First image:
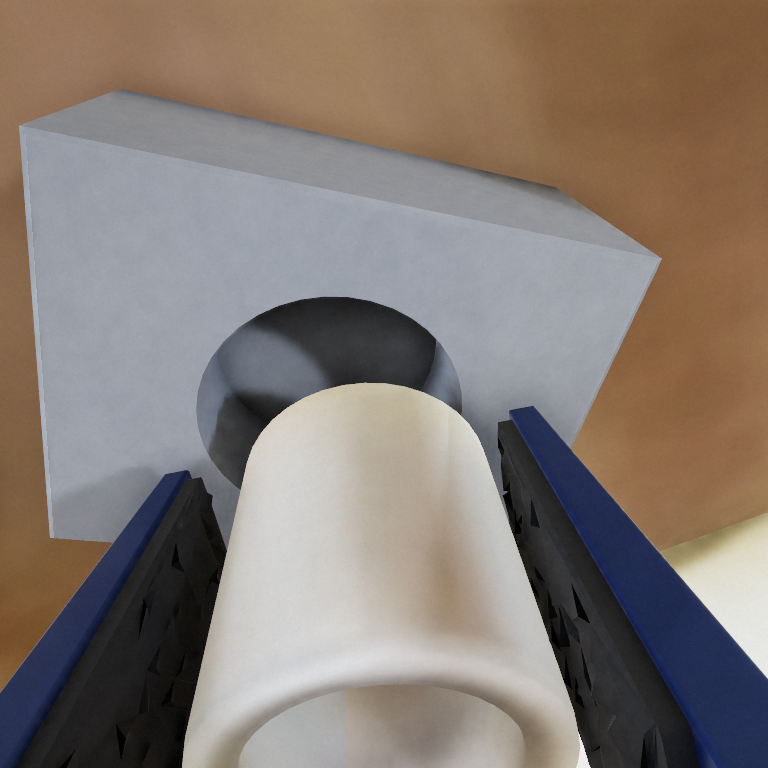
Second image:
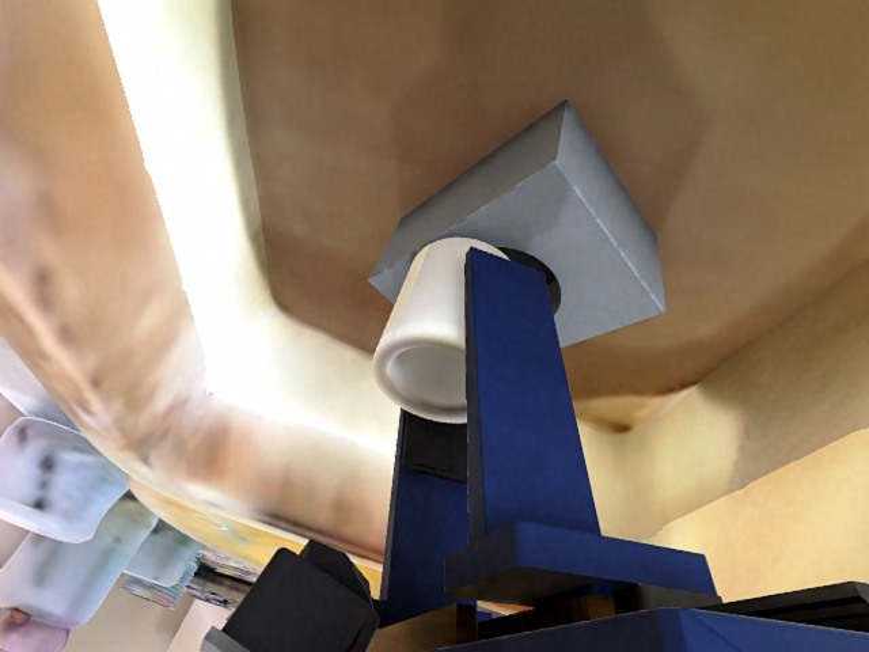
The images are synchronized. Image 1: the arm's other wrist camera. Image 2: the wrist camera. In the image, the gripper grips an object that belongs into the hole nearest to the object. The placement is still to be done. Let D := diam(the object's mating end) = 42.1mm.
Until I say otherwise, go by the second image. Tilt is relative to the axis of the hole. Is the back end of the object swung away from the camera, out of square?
No

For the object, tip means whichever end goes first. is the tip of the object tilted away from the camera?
yes

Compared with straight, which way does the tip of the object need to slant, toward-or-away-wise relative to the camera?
Toward the camera

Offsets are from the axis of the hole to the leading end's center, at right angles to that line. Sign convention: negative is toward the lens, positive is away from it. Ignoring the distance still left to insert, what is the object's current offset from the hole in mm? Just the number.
-1.2

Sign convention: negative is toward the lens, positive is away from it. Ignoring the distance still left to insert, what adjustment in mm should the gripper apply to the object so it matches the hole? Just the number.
1.2

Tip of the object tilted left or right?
Left

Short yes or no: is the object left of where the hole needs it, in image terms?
Yes

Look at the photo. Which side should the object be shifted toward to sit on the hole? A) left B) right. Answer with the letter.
B

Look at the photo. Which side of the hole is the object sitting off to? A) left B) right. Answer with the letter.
A
